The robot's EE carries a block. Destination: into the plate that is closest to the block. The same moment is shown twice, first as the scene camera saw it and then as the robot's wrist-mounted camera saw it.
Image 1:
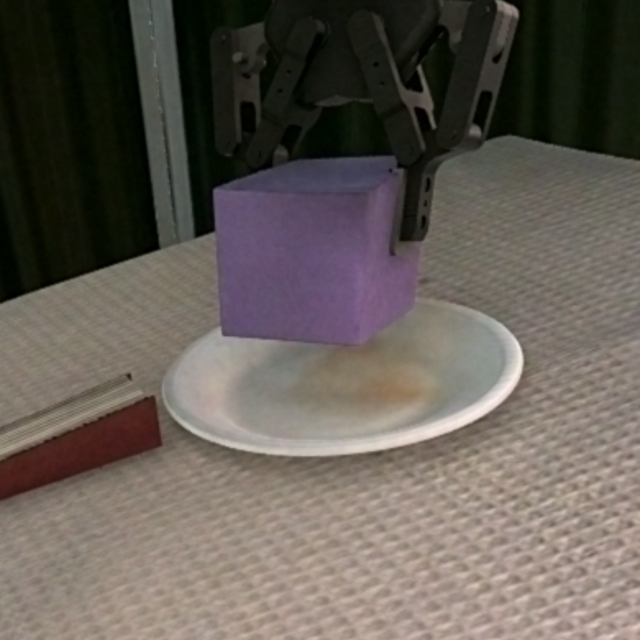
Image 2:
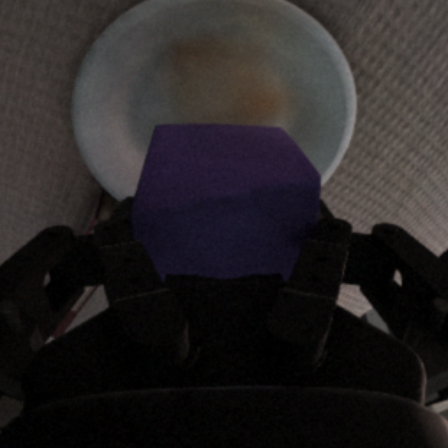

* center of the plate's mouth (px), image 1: (328, 365)
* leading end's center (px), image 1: (319, 322)
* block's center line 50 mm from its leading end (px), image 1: (318, 219)
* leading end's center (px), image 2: (216, 180)
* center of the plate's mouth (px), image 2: (211, 135)
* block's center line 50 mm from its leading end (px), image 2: (219, 247)
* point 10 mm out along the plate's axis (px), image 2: (212, 145)
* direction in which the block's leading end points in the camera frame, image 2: [0.01, -0.52, 0.85]
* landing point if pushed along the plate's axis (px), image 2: (214, 149)
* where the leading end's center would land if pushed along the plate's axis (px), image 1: (322, 374)

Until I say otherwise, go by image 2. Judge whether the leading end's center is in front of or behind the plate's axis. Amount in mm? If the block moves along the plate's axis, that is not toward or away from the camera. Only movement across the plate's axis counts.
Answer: behind, 10 mm

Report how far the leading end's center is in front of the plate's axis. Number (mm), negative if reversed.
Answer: -10

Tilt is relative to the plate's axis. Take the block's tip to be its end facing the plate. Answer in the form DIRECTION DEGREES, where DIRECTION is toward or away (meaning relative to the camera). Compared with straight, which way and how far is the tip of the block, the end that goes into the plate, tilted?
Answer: away 6

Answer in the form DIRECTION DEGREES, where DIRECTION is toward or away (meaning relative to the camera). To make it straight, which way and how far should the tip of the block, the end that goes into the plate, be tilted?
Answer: toward 6

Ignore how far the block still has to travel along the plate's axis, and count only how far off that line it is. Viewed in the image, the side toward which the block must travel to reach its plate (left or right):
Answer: Left

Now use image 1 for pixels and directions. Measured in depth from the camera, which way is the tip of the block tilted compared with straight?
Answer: Toward the camera

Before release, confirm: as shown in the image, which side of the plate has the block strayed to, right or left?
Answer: Left

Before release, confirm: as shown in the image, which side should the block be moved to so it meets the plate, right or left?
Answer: Right
